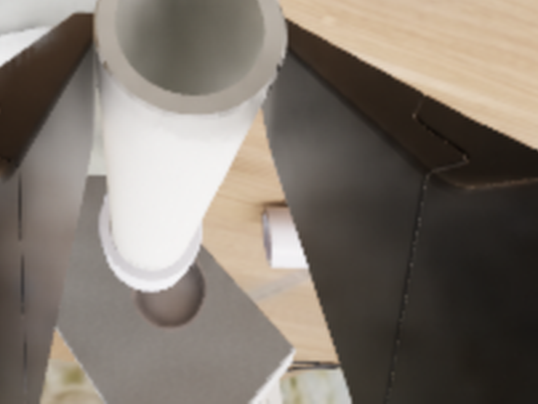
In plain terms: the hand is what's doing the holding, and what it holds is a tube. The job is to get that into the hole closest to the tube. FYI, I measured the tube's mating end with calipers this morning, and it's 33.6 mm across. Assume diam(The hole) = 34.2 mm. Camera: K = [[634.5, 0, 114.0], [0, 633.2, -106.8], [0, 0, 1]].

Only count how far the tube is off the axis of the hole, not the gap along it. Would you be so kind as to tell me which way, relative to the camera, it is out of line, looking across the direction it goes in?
Toward the camera
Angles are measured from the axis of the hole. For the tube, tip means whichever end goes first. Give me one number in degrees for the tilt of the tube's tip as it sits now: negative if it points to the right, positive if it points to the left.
+3.5°
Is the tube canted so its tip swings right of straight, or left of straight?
Left
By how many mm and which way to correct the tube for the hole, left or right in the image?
4.9 mm right
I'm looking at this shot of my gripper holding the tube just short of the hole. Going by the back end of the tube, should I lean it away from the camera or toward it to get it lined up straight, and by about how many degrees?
Away from the camera, 11.8°
